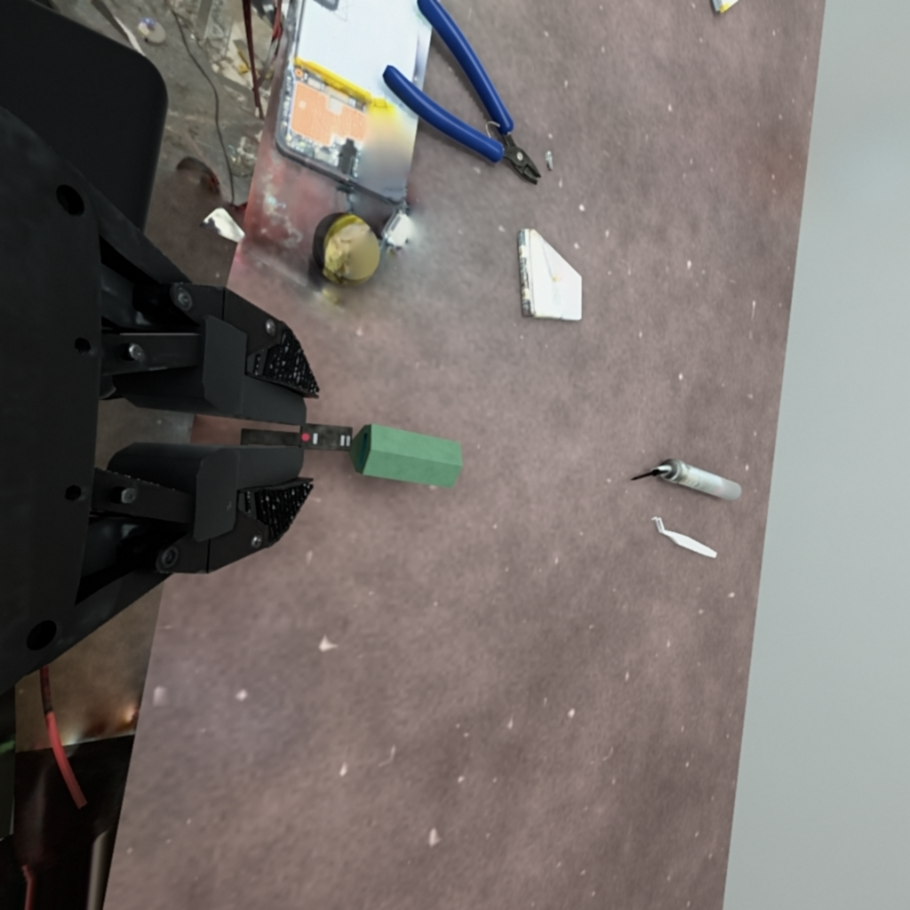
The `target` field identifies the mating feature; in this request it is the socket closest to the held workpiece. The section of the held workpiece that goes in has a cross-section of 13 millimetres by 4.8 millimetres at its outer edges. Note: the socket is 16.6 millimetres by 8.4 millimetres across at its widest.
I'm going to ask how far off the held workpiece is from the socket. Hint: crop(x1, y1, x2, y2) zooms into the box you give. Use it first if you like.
crop(210, 370, 370, 530)
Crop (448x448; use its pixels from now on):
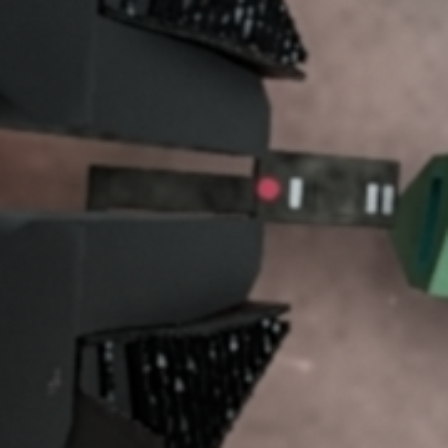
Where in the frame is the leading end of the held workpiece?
[395, 194]
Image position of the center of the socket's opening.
[430, 221]
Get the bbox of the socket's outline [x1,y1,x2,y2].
[417, 176, 441, 266]
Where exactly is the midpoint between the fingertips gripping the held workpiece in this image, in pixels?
[240, 186]
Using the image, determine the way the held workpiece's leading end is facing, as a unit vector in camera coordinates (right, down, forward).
[0.82, 0.05, 0.58]
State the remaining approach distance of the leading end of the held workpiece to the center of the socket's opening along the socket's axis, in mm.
4.7 mm
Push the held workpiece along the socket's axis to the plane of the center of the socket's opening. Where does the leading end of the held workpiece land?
[419, 199]
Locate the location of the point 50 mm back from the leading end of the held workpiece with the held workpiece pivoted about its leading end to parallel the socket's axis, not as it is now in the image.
[103, 138]
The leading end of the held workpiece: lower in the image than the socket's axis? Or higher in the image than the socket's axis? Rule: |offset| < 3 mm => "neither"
higher
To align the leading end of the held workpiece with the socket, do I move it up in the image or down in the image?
down
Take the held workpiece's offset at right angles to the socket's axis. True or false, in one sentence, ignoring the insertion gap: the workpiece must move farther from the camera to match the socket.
False, it must not move farther from the camera.
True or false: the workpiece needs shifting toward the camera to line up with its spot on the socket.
True
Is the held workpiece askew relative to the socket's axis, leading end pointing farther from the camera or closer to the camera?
farther
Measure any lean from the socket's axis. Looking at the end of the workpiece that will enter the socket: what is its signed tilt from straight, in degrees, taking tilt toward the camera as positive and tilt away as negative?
-8°
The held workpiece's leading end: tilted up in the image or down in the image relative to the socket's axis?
up
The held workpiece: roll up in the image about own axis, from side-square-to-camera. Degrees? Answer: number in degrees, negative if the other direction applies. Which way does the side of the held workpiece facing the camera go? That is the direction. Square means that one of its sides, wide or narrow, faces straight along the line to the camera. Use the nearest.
-2
